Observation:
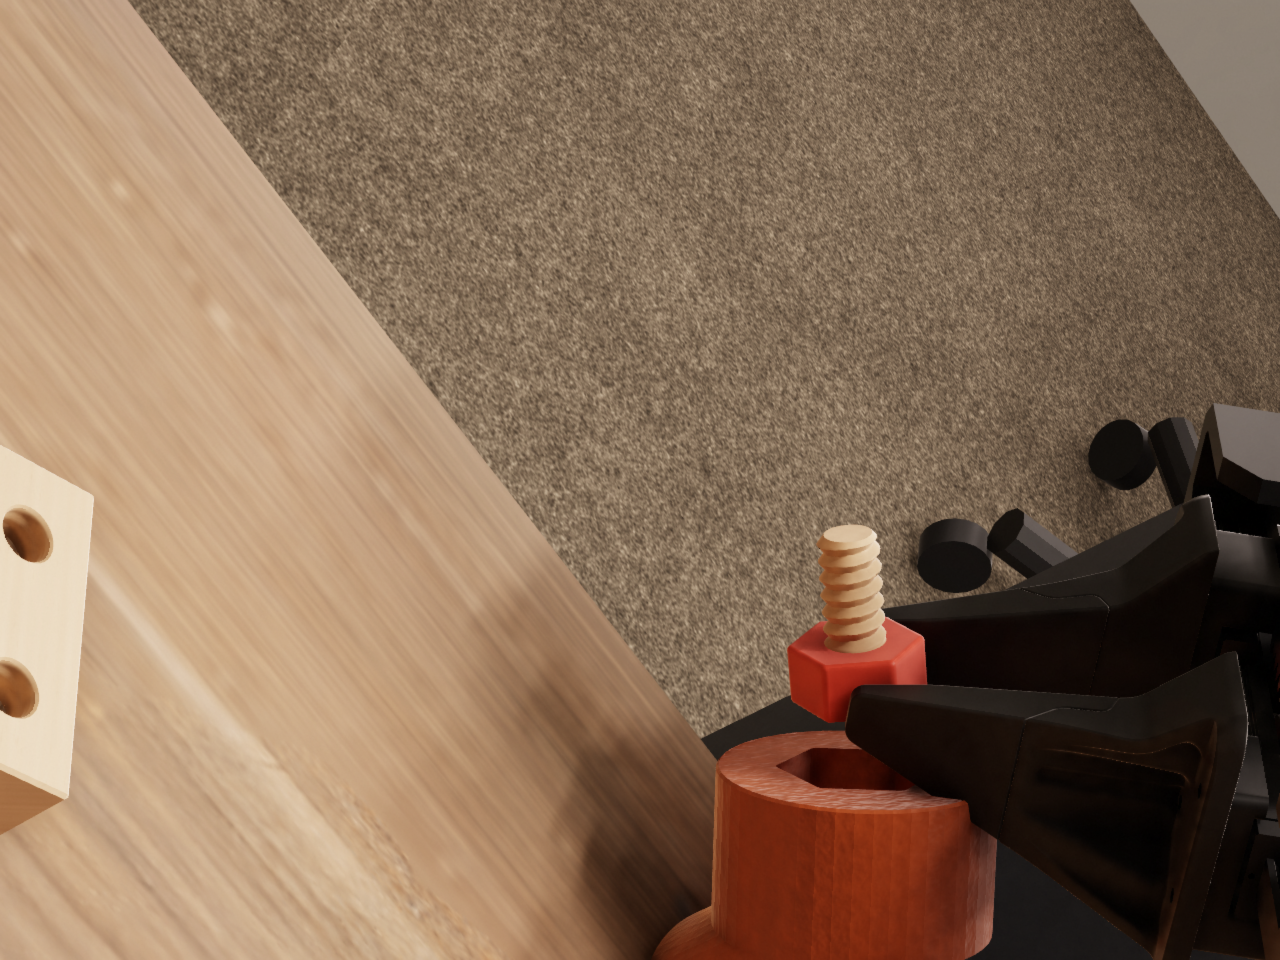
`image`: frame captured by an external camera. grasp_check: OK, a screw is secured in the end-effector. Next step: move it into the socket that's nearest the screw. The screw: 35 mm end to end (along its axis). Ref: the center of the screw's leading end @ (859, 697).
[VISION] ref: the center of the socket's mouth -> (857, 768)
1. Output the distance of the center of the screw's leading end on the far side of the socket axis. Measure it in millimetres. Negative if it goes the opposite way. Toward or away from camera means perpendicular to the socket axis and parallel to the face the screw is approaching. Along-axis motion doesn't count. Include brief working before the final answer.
Leading end at (859, 697), socket at (857, 768)
Gap along the axis ≈ 14.8 mm
Pushed straight in, it lands at (856, 768)
Its miss has a component of 0.3 px farther from the camera
Scale that way ≈ 1.41 px/mm
Offset = 0.3 / 1.41 = 0.2 mm
So: 0.2

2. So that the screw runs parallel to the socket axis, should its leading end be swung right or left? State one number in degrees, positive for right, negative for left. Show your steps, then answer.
Leading end at (859, 697)
30 mm back along its center line: (849, 557)
If it were straight, that would be at (865, 550)
The difference has a component of 15.8 px left
At about 5.09 px/mm, that's 15.8 / 5.09 = 3.1 mm
Its rear end leans asin(3.1 / 30) = 6° that way, so its leading end points right
So: -6

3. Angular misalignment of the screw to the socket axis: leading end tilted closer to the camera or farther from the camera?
farther
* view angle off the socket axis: 74°
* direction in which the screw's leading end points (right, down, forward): [0.09, 0.94, 0.34]
